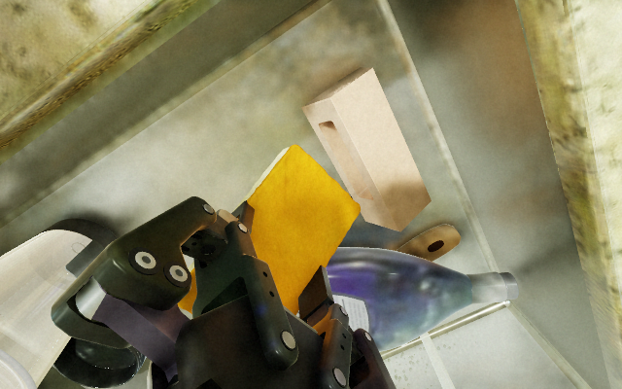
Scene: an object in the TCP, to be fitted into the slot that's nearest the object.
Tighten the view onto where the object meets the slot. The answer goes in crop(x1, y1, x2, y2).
crop(140, 40, 410, 310)
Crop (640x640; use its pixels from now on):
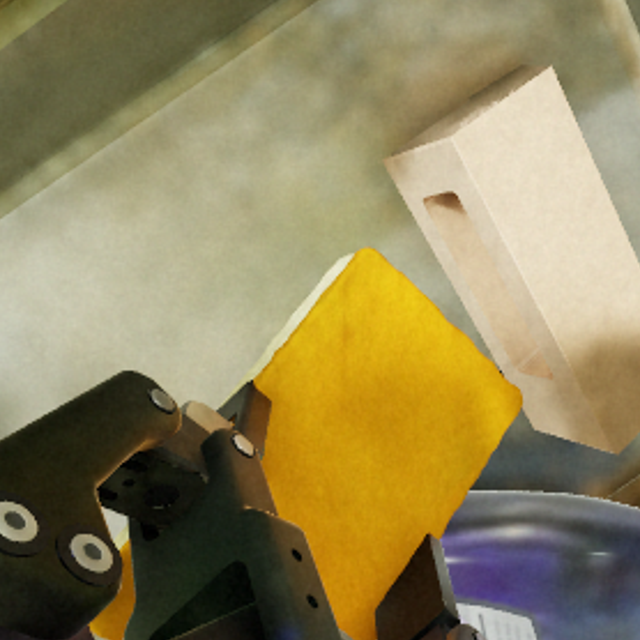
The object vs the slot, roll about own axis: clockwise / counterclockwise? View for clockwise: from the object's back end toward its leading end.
counterclockwise
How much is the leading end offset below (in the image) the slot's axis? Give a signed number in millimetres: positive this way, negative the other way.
-1.4
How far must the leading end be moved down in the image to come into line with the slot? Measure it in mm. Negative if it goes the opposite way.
+1.4
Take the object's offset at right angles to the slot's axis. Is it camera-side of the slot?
Yes.
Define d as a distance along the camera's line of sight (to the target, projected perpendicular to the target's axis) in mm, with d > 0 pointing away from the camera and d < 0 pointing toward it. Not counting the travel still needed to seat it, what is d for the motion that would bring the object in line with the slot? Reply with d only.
11.1
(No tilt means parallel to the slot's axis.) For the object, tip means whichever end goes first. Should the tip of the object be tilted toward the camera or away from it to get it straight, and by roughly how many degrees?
Toward the camera, 2°
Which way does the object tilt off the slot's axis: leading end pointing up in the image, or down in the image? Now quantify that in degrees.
up, 14°
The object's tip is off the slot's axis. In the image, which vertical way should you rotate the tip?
Down
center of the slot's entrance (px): (489, 290)
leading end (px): (439, 324)
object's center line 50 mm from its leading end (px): (343, 460)
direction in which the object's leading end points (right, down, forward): [0.55, -0.77, 0.33]
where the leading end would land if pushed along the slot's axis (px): (499, 276)
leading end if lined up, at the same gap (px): (432, 336)
